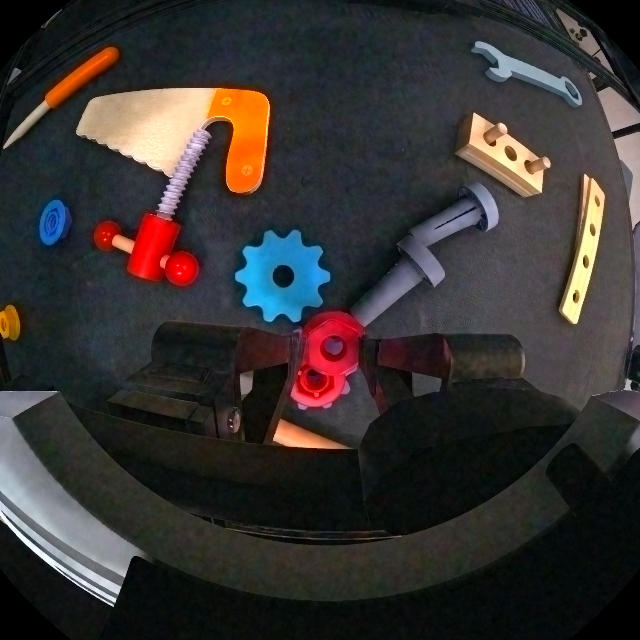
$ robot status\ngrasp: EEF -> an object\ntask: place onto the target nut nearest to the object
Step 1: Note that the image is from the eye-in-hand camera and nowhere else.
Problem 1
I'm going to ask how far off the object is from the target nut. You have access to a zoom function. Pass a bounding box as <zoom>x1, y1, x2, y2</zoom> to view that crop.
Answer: <zoom>220, 240, 430, 450</zoom>
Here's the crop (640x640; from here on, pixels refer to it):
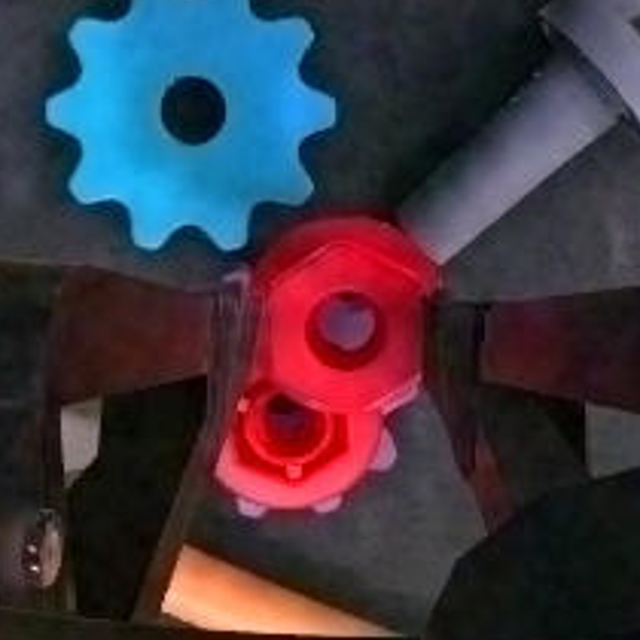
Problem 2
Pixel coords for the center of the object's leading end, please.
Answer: [344, 315]
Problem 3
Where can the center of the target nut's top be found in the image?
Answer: [289, 426]
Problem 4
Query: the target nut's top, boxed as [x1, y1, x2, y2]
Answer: [194, 334, 384, 511]
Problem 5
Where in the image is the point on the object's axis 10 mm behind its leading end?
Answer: [345, 327]
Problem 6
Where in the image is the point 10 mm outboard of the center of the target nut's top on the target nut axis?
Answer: [292, 447]
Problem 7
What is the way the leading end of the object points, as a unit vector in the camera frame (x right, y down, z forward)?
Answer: [0.04, -0.10, 0.99]
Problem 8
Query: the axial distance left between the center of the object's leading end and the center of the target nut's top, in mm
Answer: 5 mm
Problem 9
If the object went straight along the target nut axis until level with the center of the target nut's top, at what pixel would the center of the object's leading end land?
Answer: [341, 309]
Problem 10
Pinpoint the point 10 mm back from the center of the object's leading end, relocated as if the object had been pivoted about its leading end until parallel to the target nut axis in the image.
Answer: [352, 331]
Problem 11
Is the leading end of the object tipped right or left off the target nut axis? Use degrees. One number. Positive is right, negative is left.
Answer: +5
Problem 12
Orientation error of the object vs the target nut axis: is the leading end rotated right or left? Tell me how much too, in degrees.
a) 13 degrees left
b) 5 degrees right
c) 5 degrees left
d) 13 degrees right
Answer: b
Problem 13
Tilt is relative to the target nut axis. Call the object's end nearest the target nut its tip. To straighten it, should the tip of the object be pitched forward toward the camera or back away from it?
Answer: The tip should be pitched forward toward the camera.
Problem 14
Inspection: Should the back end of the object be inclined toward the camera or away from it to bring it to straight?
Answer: The back end should be inclined 5° away from the camera.
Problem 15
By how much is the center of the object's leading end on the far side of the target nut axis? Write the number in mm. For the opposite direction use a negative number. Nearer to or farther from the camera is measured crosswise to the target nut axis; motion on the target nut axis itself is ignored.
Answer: -19
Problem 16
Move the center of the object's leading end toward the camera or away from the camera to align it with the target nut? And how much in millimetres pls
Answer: away, 19 mm
